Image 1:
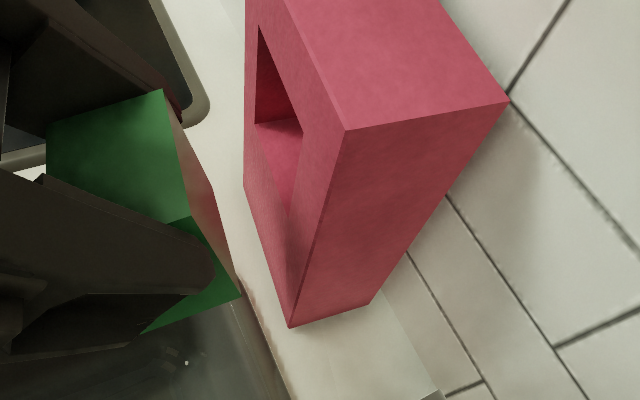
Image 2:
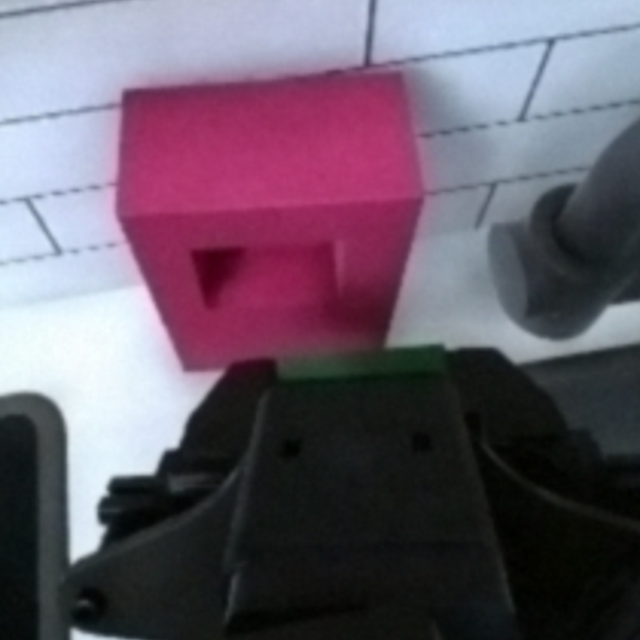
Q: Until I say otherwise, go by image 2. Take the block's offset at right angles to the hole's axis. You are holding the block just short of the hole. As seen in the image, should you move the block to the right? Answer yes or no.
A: No
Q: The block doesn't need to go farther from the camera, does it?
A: Yes, it does.
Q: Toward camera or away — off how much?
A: 3.4 mm toward the camera.
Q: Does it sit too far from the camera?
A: No.
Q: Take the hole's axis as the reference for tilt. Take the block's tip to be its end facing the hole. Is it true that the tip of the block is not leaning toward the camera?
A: No
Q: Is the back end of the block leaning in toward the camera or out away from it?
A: away
